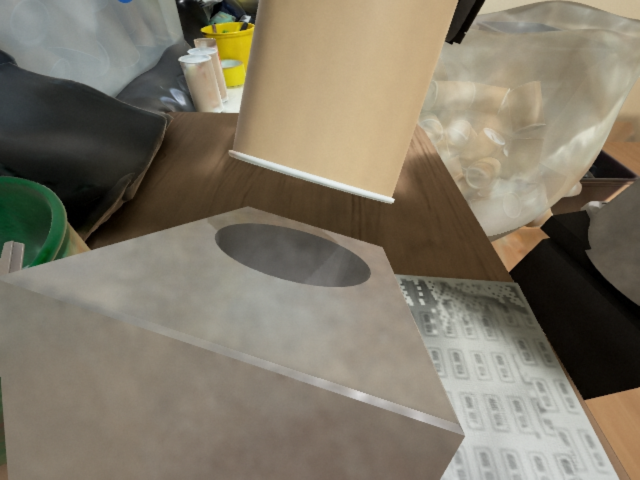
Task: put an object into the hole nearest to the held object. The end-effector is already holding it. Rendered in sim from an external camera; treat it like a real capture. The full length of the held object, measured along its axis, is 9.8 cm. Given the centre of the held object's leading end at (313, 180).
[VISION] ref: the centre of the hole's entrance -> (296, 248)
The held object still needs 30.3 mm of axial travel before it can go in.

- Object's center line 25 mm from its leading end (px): (331, 115)
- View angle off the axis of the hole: 71°
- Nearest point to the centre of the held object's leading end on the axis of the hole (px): (315, 180)
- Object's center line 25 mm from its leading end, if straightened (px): (330, 115)
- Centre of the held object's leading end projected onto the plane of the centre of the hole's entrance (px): (294, 248)

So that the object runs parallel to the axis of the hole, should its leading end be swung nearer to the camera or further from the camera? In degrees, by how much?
1° further

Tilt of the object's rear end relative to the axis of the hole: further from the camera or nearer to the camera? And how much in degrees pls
1° further
